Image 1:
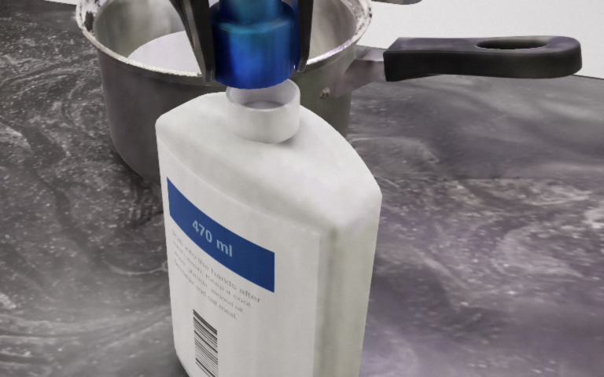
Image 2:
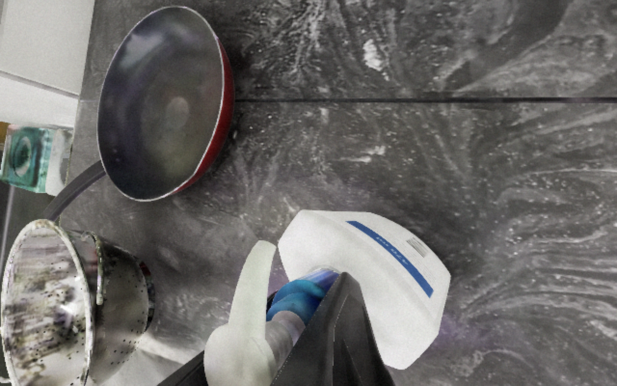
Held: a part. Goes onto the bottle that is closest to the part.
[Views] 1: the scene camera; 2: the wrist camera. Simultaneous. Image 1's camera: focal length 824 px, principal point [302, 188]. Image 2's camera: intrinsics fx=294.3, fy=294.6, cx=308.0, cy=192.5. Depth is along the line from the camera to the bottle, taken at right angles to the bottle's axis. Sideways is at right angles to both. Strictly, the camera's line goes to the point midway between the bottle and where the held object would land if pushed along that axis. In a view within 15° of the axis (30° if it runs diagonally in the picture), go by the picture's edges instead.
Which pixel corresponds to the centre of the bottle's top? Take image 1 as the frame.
[262, 91]
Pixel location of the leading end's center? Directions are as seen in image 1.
[251, 68]
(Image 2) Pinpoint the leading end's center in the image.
[326, 305]
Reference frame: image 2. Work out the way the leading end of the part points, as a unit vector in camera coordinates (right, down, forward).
[0.46, 0.06, 0.88]
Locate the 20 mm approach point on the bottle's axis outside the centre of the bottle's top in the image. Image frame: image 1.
[262, 40]
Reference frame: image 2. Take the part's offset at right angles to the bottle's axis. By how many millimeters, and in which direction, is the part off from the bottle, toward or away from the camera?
2.3 mm toward the camera
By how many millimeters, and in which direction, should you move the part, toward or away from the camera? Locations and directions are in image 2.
2.3 mm away from the camera
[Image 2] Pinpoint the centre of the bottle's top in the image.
[324, 294]
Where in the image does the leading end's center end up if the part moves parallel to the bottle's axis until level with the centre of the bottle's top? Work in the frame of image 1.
[251, 87]
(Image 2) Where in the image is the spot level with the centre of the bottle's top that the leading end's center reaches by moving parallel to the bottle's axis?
[333, 300]
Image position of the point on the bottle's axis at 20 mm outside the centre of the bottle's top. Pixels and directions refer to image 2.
[303, 305]
